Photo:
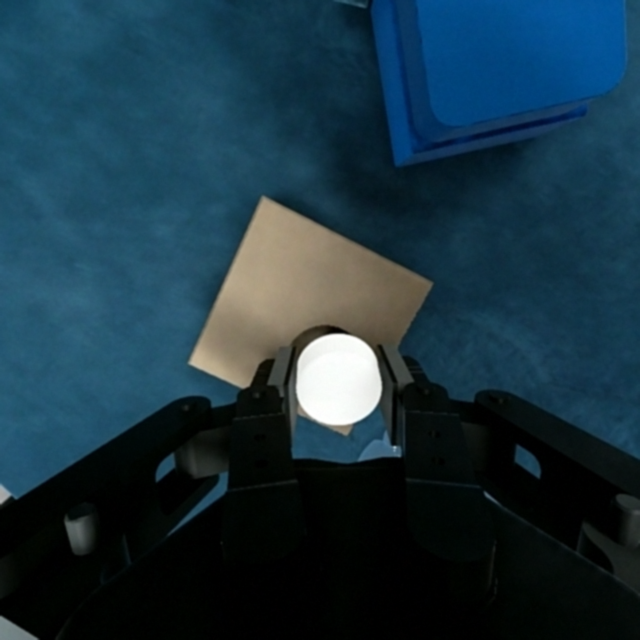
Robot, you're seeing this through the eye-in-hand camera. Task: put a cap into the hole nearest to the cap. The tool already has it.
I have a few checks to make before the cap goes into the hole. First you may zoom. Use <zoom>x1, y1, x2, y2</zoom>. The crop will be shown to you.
<zoom>280, 300, 450, 470</zoom>
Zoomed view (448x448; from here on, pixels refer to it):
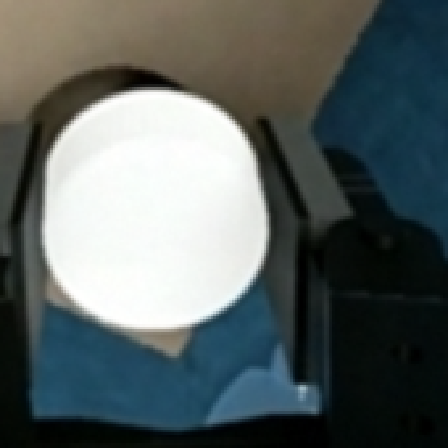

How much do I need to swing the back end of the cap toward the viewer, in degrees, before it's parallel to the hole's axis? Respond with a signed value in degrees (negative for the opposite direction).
+10

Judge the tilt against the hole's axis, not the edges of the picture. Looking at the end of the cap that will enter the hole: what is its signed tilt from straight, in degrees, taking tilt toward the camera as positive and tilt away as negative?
10°

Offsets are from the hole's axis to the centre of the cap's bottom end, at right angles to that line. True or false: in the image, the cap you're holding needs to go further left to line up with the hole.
True

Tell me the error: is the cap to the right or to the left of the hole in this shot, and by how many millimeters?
To the right, 4.8 millimeters
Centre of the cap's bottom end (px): [151, 186]
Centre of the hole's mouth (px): [118, 168]
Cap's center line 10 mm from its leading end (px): [154, 221]
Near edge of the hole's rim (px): [111, 66]
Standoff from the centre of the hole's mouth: 0.92 cm
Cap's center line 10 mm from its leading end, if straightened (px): [153, 211]
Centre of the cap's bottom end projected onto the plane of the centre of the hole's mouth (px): [148, 165]
